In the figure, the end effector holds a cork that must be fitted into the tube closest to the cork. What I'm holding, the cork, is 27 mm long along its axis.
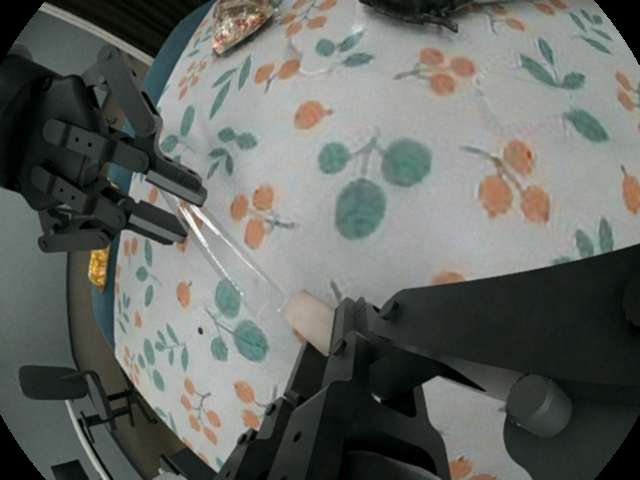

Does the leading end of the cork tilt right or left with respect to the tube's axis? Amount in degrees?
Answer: left, 5 deg
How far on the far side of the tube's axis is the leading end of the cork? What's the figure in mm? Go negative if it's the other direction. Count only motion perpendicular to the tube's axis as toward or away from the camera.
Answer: 0.0
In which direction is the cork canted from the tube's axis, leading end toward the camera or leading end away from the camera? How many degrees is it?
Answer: 0 deg
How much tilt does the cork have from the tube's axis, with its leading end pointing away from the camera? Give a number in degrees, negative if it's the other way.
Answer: 0
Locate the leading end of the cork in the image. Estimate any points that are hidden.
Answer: [293, 302]
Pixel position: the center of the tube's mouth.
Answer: [273, 308]
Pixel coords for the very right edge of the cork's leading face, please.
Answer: [304, 289]
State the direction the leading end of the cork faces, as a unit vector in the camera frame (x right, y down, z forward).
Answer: [-0.77, -0.53, 0.36]
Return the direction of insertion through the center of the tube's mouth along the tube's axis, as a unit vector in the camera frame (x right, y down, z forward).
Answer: [-0.71, -0.59, 0.38]
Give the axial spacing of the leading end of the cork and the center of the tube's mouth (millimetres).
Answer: 4.6 mm
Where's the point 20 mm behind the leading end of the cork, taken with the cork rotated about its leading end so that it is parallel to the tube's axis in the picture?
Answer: [324, 333]
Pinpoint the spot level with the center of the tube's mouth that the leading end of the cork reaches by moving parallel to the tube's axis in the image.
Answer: [286, 295]
